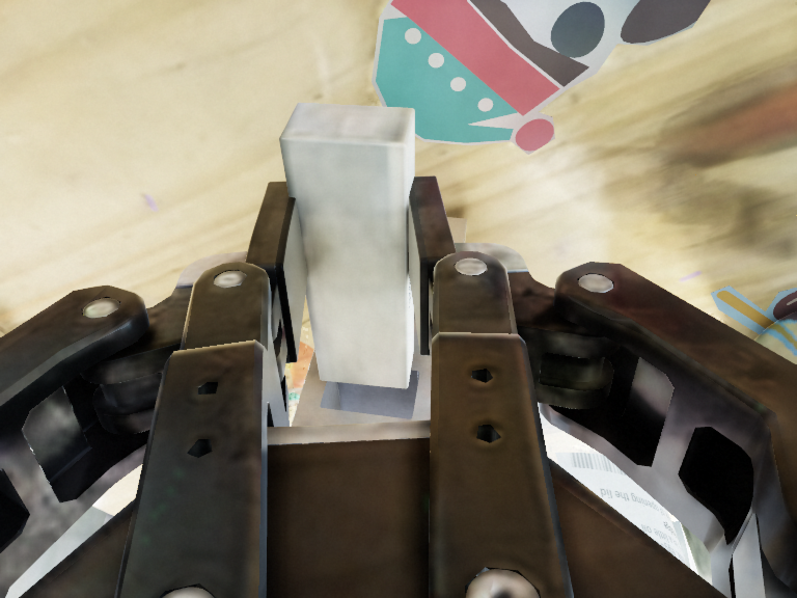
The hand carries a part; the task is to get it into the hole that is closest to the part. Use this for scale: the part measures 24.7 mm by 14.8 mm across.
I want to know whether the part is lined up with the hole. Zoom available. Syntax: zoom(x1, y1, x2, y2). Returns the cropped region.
zoom(230, 110, 620, 500)
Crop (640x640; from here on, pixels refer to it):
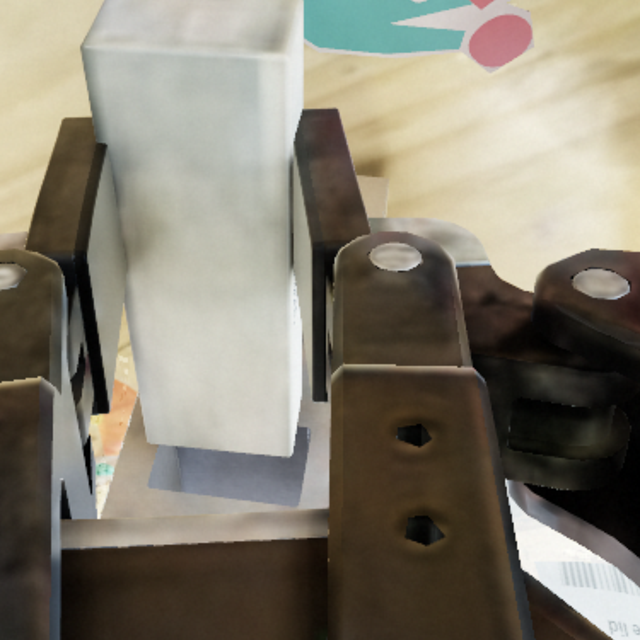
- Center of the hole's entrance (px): (230, 457)
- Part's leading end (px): (226, 417)
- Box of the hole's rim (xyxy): [146, 410, 312, 507]
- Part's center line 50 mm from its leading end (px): (207, 186)
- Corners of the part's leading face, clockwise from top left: (164, 378), (302, 391), (292, 459), (146, 444)
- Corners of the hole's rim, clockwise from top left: (168, 410), (312, 427), (299, 507), (146, 487)
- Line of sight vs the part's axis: 39 degrees
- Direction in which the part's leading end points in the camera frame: [0.01, 0.71, 0.71]
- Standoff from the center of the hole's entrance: 3 mm
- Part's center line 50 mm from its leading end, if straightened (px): (203, 205)
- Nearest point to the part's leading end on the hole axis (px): (229, 447)
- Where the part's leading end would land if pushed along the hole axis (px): (227, 427)

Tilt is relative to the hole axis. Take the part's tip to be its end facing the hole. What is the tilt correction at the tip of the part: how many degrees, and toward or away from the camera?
4° away from the camera

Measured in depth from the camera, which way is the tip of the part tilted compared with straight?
Toward the camera

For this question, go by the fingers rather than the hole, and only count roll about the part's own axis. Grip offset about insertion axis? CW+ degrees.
+11°

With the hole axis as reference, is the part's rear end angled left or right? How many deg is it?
Right, 1 degree

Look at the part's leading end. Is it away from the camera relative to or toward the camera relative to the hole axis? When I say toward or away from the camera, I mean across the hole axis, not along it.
Away

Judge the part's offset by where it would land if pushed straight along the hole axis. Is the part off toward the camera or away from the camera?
away from the camera

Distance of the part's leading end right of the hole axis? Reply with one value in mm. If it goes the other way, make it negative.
0

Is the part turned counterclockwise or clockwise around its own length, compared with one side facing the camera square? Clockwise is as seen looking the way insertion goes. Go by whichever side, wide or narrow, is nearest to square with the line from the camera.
Clockwise
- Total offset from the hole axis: 6 mm
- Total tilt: 4 degrees
